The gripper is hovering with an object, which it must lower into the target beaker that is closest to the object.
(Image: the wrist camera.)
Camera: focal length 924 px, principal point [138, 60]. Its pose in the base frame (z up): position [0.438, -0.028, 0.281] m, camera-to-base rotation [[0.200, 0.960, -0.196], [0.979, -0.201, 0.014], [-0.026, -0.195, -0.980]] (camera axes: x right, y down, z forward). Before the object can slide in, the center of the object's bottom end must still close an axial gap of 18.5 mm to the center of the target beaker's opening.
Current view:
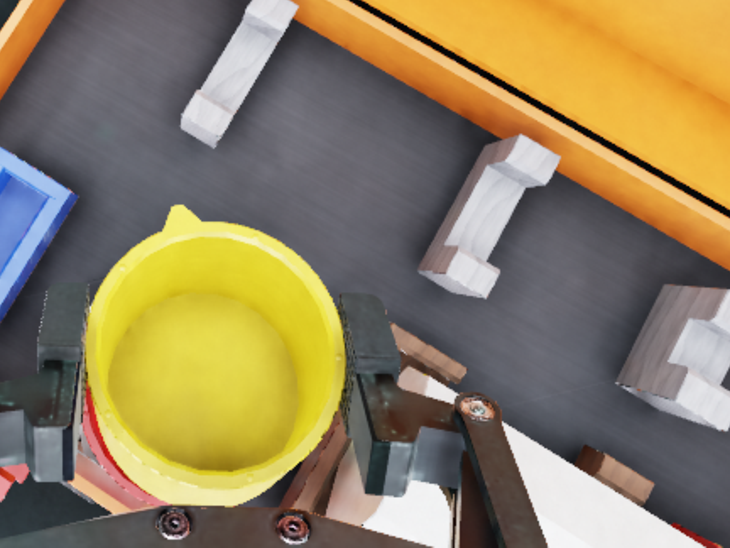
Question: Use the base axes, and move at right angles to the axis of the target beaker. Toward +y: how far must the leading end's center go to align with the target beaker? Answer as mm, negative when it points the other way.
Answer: -2
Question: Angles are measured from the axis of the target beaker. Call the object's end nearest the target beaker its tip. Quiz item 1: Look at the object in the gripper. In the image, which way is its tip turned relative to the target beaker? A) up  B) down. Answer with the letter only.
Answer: B
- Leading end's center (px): [201, 390]
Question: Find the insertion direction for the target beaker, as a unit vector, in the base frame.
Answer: [0.00, 0.00, -1.00]
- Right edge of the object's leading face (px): [309, 391]
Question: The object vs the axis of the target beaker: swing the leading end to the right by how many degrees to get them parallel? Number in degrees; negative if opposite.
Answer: +1
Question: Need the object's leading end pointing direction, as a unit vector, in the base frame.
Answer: [0.31, -0.09, -0.95]
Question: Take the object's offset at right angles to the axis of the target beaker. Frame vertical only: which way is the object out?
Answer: Toward the top
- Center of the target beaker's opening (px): [192, 390]
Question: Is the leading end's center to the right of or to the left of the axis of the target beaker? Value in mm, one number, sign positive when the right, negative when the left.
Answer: +2
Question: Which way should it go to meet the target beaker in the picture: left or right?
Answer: Left
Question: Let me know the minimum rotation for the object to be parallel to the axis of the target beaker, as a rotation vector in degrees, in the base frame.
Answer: [5, 18, 0]
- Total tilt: 19°
